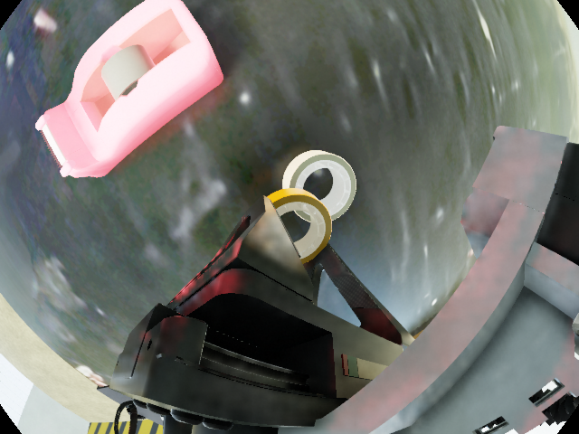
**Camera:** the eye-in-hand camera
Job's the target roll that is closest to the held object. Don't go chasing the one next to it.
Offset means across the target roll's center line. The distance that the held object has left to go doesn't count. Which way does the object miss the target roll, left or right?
left

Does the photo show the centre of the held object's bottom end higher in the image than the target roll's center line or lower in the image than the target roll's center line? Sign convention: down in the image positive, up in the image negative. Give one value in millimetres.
+18.8

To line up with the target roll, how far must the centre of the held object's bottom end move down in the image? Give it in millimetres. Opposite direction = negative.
-18.8

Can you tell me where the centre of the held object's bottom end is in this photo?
(289,223)

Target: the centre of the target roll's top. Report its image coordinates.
(324,189)

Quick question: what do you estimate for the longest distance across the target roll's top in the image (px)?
73 px

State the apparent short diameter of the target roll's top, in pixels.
65 px

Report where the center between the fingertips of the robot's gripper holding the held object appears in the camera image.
(291,227)

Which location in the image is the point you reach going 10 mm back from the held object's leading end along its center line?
(293,231)

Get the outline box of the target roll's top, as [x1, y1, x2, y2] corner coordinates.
[288, 153, 356, 223]

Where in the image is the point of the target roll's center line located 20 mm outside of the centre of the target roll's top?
(338,200)

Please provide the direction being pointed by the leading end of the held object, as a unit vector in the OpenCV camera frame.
[-0.22, -0.37, 0.90]

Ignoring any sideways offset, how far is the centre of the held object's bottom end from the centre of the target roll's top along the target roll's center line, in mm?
1.0 mm

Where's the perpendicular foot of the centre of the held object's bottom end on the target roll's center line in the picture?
(324,190)

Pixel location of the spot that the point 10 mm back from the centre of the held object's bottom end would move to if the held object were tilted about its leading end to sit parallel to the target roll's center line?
(293,231)

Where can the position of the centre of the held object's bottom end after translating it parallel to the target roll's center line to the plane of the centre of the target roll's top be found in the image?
(289,223)
